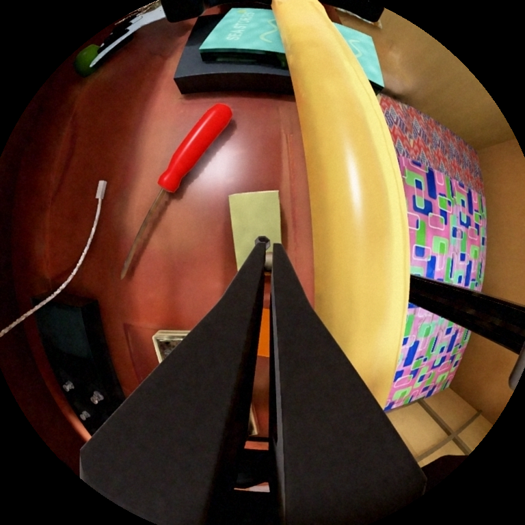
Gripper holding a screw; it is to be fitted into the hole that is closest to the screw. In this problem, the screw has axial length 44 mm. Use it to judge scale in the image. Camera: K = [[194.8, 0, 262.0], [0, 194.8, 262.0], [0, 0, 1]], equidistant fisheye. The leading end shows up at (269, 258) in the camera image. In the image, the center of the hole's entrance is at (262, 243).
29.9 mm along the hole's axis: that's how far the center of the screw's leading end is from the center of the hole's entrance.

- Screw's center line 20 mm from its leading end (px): (269, 262)
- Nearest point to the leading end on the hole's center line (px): (257, 260)
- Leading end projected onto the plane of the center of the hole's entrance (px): (272, 242)
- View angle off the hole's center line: 18.2°

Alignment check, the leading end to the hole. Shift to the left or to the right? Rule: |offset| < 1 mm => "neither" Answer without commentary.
Left

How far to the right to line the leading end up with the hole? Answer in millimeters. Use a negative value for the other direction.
-6.2
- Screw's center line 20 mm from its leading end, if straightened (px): (267, 275)

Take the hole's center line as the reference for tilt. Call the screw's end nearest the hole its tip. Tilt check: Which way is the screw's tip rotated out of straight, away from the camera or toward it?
The tip is rotated 17.1° away from the camera.

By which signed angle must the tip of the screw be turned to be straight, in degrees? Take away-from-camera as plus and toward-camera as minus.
-17.1°

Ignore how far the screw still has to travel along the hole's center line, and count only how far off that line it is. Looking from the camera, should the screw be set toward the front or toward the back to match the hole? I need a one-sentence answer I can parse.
It should be set toward the back.

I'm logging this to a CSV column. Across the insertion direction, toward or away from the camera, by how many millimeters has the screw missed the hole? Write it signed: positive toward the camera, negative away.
2.4
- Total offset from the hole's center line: 6.7 mm
